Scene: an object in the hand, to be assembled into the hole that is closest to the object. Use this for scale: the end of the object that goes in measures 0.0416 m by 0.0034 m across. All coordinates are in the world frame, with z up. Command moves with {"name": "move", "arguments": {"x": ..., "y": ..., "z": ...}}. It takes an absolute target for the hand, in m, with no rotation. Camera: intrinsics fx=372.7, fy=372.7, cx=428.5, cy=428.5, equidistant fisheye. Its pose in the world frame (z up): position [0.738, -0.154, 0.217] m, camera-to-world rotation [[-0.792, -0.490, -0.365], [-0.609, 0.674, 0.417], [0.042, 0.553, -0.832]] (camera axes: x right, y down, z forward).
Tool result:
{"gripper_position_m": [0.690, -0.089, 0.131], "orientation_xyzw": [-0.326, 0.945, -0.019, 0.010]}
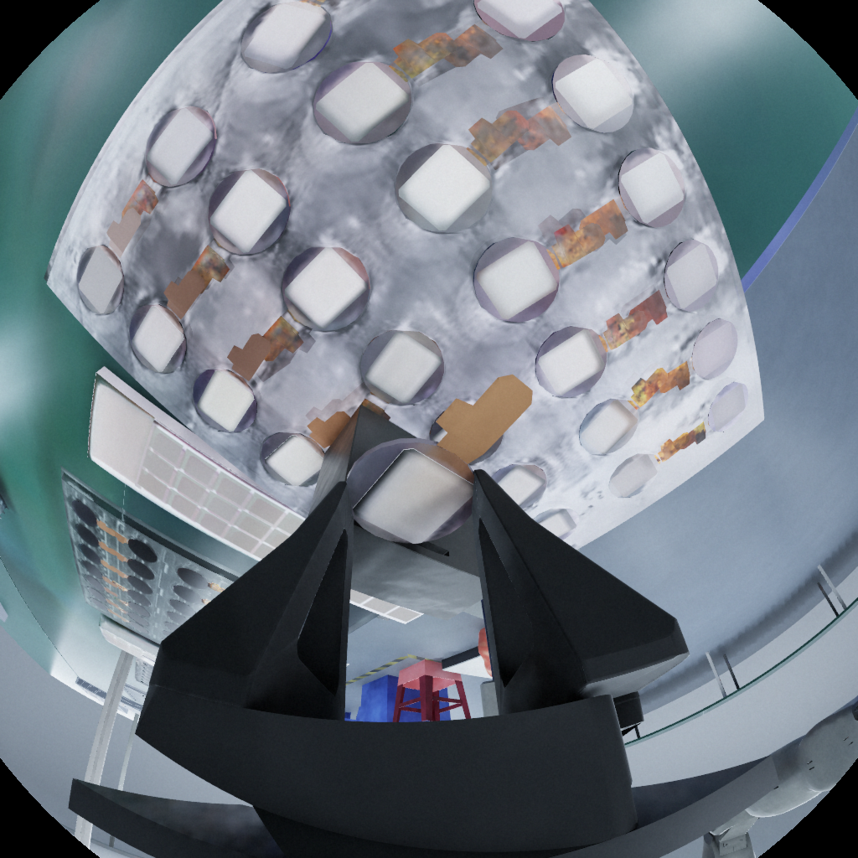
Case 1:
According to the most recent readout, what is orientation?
[-0.326, 0.945, -0.019, 0.010]

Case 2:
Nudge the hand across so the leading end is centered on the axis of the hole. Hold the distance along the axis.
{"name": "move", "arguments": {"x": 0.672, "y": -0.089, "z": 0.119}}
